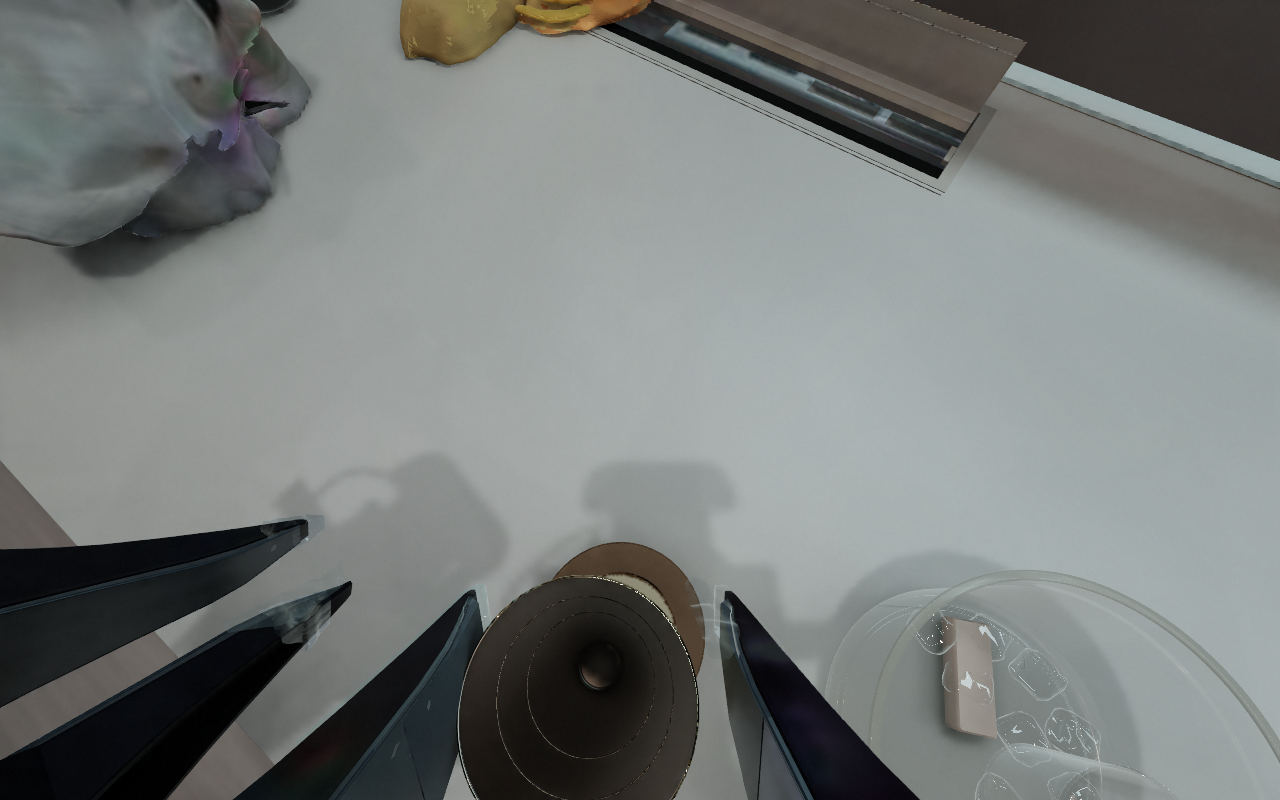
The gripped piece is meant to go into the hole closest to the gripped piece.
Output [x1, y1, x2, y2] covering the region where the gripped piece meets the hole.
[520, 540, 760, 780]
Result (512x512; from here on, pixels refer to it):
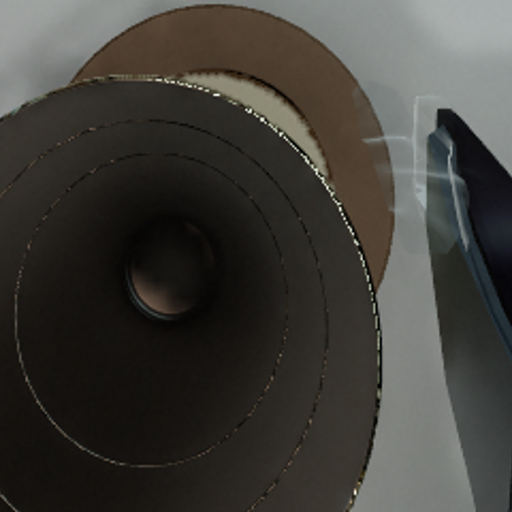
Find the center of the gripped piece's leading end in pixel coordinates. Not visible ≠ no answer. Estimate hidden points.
(205, 210)
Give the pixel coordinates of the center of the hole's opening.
(211, 194)
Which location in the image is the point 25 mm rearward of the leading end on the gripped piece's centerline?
(197, 223)
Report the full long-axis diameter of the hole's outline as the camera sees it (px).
264
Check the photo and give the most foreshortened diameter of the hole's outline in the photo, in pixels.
237
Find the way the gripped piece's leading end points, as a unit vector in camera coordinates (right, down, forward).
[0.01, 0.37, 0.93]
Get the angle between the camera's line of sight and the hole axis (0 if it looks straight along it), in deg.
5
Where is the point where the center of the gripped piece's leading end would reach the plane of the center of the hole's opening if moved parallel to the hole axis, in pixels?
(213, 198)
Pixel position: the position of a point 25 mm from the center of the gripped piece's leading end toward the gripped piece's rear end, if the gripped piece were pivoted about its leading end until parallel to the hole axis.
(195, 224)
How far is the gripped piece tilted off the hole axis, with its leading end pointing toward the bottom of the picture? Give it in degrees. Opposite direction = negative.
0
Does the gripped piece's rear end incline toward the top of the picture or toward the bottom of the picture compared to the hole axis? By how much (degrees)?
0°
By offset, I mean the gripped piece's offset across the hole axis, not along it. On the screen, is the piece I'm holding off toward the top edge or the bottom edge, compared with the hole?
bottom
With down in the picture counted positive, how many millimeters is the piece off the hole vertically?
1 mm
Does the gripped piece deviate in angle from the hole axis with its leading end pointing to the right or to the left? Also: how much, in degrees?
1° left
